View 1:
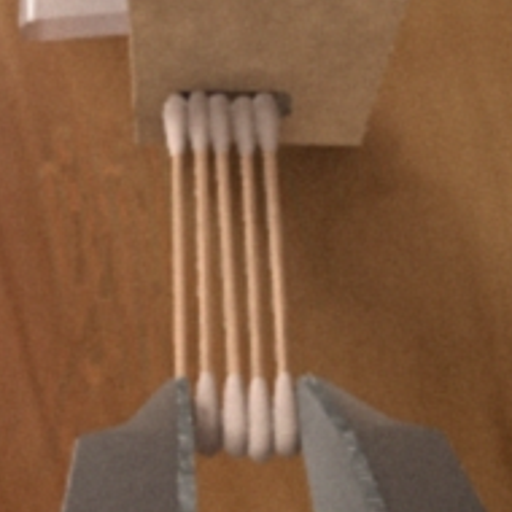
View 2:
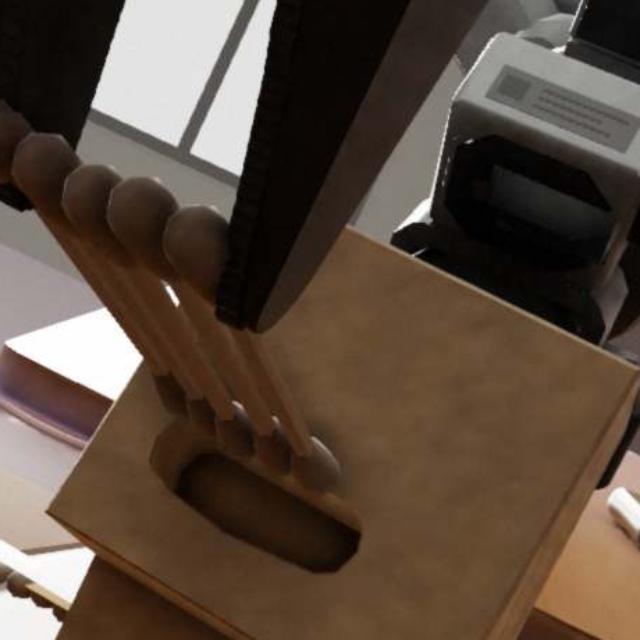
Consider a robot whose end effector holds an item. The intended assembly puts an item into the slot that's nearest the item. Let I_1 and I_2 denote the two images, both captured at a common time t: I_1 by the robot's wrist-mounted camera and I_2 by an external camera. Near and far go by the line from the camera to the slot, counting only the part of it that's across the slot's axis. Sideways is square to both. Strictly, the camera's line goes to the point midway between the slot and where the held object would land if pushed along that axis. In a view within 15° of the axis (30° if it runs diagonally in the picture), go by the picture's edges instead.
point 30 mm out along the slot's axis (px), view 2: [201, 418]
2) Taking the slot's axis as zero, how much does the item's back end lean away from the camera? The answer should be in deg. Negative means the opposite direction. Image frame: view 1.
1
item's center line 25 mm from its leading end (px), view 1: [227, 207]
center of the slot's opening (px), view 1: [232, 106]
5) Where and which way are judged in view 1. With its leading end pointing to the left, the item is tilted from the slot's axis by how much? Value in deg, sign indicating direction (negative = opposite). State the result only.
-1
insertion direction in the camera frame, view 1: [-0.01, -0.95, 0.31]
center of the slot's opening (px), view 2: [250, 497]
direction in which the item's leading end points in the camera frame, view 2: [0.24, 0.31, 0.92]
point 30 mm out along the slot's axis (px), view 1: [241, 240]
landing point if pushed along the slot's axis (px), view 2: [255, 448]
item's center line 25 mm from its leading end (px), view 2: [210, 376]
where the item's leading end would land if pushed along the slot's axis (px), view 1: [221, 90]
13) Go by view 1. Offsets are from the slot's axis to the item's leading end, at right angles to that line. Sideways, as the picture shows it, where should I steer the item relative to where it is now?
Further right
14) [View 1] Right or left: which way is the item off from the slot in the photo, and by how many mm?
Left, 1.9 mm
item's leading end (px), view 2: [254, 446]
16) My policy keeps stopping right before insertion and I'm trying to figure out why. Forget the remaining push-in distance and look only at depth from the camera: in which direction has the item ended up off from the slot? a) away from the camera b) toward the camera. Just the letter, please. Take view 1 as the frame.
b
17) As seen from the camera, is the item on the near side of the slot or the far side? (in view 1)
near
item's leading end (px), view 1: [221, 94]
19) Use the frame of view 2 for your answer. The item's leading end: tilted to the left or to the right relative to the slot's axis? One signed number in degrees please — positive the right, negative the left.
1
